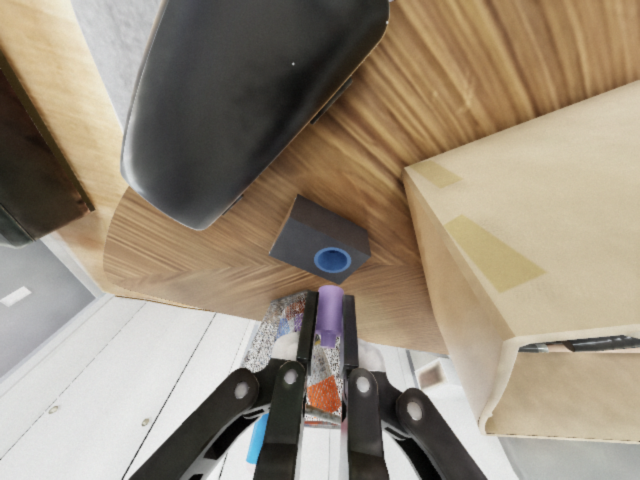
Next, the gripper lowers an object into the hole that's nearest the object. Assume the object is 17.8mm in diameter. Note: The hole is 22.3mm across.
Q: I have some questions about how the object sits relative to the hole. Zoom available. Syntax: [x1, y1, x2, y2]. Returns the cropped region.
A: [260, 230, 430, 400]
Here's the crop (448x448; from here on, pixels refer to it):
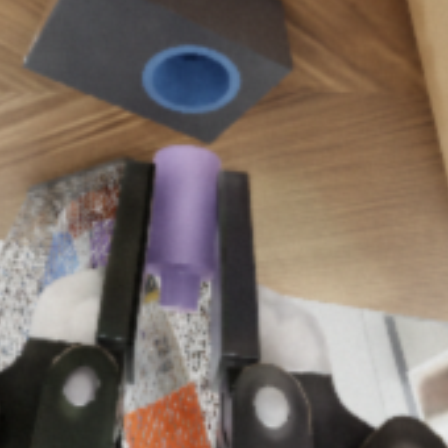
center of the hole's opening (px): (190, 81)
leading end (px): (187, 159)
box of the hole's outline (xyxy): [151, 53, 230, 106]
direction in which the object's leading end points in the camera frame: [0.10, -0.78, 0.62]
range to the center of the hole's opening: 14.1 cm
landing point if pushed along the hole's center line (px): (190, 86)
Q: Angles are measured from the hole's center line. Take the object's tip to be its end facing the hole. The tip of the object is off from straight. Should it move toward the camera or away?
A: away
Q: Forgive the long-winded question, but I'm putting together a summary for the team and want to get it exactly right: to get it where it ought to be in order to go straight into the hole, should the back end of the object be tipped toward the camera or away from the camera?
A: Toward
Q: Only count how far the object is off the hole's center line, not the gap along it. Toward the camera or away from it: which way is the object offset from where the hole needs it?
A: Away
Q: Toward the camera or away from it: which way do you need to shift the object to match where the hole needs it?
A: Toward
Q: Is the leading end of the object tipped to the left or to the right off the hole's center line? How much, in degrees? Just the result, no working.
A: 1° right
